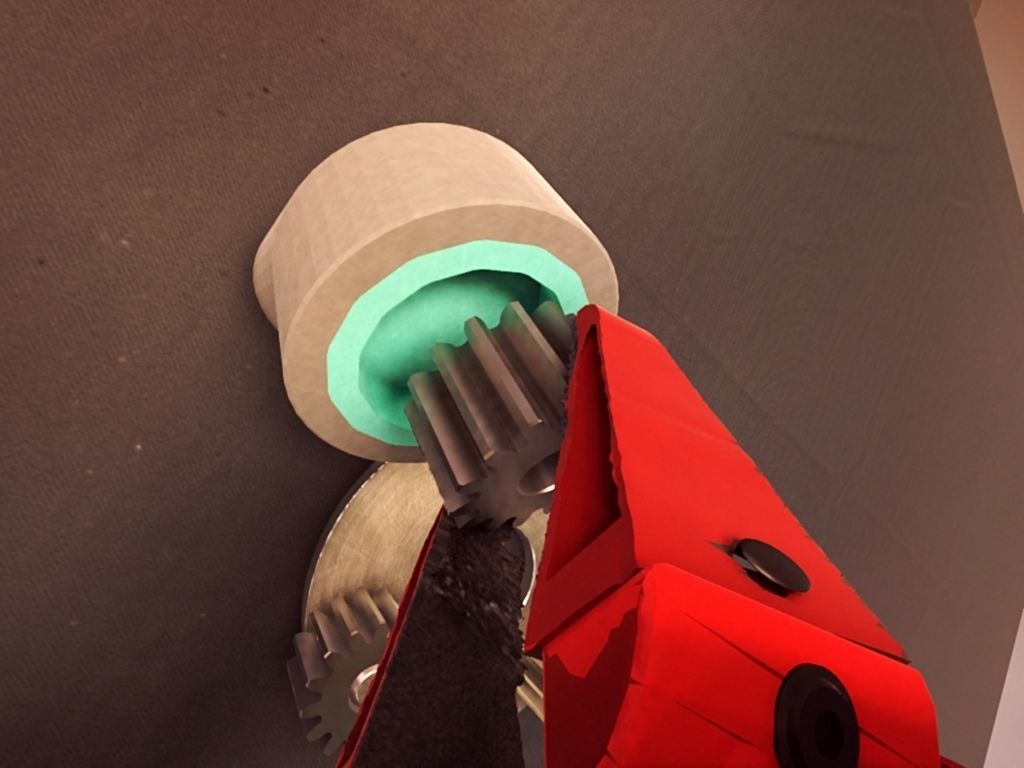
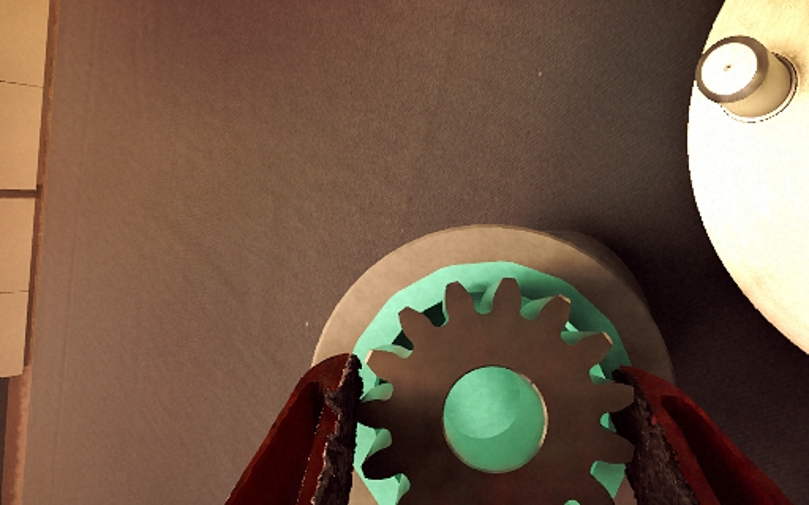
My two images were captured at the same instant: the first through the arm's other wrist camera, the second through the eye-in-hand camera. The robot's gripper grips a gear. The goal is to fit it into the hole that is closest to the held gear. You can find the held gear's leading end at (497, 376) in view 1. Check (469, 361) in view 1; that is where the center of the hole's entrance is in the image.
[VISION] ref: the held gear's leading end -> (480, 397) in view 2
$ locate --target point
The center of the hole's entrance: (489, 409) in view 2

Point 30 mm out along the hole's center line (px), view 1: (519, 471)
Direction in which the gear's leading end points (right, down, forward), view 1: [-0.44, -0.72, 0.54]
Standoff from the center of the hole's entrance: 6.5 mm
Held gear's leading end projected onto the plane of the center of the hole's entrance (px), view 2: (478, 390)
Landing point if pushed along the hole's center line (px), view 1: (487, 356)
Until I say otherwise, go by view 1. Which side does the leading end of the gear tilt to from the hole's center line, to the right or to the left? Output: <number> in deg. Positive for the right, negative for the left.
-4
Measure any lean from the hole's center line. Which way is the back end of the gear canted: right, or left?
It's canted right.
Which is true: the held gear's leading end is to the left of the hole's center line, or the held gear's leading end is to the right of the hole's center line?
Right
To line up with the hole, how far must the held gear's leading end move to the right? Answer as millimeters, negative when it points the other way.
-4.3
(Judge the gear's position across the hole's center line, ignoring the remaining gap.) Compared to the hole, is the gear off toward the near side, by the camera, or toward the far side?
Toward the far side, 1.1 mm.
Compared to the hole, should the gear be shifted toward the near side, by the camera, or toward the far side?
Toward the near side, 1.1 mm.
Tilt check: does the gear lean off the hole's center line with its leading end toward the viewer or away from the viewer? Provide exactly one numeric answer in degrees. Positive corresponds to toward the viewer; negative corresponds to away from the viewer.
4
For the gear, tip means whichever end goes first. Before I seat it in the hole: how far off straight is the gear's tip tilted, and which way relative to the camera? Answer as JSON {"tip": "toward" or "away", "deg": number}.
{"tip": "toward", "deg": 4}
